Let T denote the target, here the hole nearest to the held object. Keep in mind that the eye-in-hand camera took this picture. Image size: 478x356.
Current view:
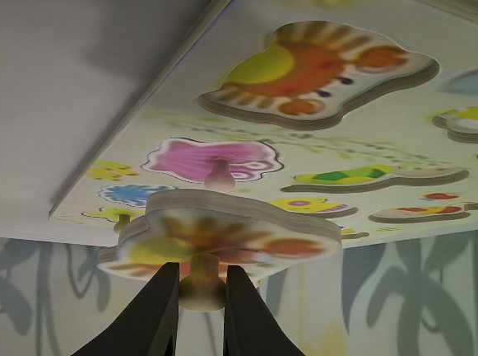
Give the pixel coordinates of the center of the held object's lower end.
(211, 244)

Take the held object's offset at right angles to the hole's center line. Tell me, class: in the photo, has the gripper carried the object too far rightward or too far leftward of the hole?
It has carried it too far leftward.

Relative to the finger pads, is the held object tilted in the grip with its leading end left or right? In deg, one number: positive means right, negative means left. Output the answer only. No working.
1

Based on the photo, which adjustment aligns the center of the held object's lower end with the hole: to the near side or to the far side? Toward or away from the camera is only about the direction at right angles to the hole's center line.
far side

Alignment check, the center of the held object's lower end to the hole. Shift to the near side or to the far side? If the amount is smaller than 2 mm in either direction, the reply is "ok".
far side

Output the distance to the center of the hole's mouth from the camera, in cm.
13.6 cm

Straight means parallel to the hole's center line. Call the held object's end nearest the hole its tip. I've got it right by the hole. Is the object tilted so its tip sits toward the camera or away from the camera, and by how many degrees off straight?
Tip away from the camera, 11°

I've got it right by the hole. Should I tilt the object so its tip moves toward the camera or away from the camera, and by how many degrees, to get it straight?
Tip toward the camera, 11°

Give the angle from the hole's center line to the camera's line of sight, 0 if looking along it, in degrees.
66°

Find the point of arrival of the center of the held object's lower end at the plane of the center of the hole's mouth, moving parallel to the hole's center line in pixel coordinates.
(220, 81)

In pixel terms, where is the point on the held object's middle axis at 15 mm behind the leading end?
(206, 309)

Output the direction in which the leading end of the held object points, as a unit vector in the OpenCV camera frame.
[0.04, -0.90, 0.43]

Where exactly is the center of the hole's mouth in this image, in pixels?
(309, 88)
